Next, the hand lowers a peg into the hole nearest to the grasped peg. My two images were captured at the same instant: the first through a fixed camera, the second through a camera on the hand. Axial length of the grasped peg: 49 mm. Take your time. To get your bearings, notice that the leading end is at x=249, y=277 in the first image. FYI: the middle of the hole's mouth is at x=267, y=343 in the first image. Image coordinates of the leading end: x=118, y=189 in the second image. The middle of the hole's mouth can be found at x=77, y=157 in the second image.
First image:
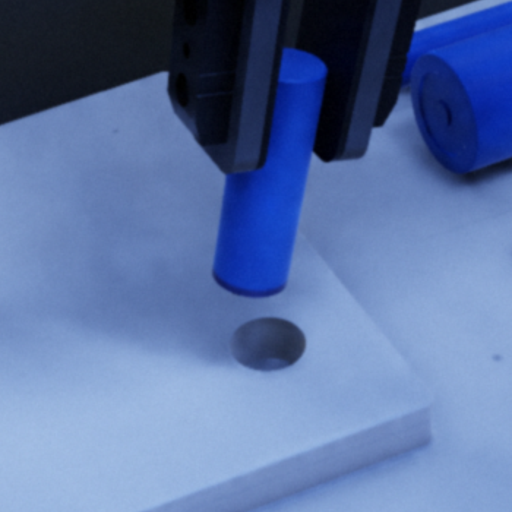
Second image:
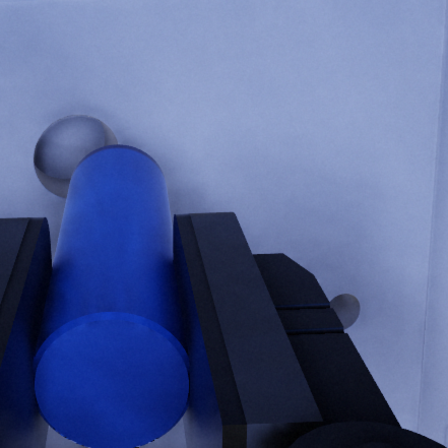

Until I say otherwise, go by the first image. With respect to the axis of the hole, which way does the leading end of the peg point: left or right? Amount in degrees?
Left, 11.8°
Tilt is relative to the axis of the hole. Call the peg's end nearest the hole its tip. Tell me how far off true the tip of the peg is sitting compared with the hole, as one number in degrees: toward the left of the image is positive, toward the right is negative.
11.8°
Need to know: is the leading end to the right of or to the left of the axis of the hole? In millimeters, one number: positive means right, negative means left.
-2.7
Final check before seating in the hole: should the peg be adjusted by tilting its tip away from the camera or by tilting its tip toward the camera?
It should be adjusted by tilting its tip 8.7° away from the camera.
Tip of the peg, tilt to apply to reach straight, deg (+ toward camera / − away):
-8.7°
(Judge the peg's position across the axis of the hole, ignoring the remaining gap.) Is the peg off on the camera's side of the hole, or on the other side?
the camera's side
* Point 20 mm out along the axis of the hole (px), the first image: x=262, y=277
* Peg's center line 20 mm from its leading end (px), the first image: x=262, y=196
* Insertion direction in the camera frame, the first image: [0.18, 0.74, 0.65]
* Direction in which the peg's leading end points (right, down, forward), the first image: [-0.04, 0.83, 0.56]
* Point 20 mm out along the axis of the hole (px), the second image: x=99, y=189
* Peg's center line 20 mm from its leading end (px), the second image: x=116, y=245
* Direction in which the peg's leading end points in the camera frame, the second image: [0.00, -0.29, 0.96]
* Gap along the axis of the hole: 21.4 mm
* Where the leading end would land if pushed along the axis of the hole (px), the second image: x=92, y=155
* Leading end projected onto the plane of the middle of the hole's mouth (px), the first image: x=255, y=347
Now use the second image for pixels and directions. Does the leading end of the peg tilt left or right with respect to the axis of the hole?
Right
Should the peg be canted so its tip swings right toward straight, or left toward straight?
Left
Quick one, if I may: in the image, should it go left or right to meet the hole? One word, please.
left
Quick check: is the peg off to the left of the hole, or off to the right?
It's off to the right.
